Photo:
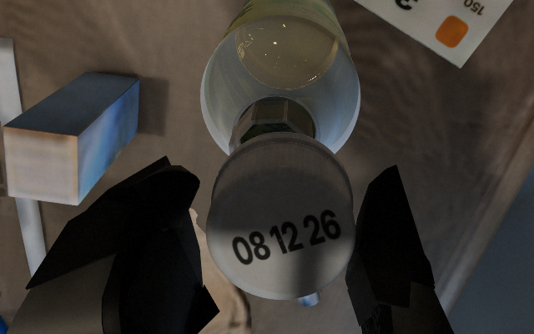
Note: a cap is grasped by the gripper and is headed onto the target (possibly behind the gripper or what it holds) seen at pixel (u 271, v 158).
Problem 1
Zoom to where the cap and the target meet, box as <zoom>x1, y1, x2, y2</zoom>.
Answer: <zoom>170, 40, 430, 300</zoom>
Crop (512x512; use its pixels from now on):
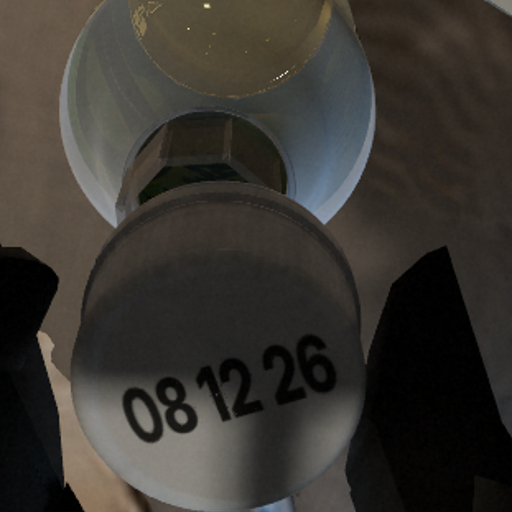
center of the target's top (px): (200, 234)
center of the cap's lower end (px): (221, 306)
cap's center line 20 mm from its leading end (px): (217, 388)
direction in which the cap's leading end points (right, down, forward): [0.05, -0.37, 0.93]
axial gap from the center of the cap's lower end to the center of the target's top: 32.8 mm
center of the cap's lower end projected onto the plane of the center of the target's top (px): (227, 201)
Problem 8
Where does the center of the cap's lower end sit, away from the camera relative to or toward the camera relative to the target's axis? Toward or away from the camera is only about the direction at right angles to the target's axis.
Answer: toward
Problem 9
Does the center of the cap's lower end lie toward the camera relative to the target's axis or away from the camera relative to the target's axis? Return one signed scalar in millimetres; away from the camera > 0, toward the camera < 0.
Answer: -5.7
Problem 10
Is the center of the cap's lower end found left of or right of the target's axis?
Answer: right
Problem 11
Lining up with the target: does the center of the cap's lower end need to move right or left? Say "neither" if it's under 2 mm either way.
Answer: left
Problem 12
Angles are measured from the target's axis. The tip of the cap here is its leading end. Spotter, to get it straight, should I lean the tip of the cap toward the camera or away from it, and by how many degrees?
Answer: Toward the camera, 3°
